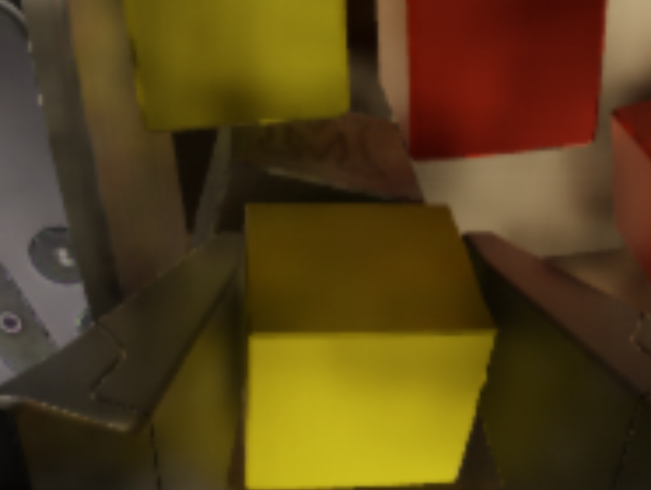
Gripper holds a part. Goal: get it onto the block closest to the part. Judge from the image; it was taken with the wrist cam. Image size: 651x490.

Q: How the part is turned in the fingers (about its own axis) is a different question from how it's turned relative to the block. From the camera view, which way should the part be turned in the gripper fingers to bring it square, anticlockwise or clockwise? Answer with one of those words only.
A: anticlockwise

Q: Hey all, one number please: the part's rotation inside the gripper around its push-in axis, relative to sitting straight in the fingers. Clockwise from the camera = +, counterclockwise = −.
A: 3.1°

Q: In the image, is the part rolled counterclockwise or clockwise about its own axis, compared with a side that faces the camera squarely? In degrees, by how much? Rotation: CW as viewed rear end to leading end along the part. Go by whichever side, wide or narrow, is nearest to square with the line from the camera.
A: 12.7° clockwise

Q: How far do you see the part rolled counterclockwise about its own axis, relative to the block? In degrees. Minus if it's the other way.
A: 12.8

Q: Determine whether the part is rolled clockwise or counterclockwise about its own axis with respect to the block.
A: counterclockwise

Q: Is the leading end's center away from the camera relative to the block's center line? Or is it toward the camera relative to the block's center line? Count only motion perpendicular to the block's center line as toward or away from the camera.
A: away

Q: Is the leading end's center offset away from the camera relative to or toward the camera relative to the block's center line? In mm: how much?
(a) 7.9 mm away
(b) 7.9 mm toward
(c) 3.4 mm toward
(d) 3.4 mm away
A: d

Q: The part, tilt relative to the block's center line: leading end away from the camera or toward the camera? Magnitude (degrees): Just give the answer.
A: 1.7° toward

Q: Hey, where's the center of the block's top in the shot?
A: (303, 265)

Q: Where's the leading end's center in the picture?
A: (340, 283)

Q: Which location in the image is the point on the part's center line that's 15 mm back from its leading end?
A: (352, 352)

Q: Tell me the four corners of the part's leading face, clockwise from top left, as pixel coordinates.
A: (245, 201), (449, 202), (420, 351), (241, 353)

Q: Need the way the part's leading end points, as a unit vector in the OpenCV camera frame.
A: [-0.08, -0.50, 0.86]

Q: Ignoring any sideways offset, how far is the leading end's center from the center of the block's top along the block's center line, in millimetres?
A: 1.2 mm

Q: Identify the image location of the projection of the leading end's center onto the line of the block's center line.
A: (304, 270)

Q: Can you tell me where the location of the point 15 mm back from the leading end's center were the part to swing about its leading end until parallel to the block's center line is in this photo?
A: (351, 350)

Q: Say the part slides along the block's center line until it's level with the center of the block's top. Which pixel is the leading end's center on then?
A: (339, 278)
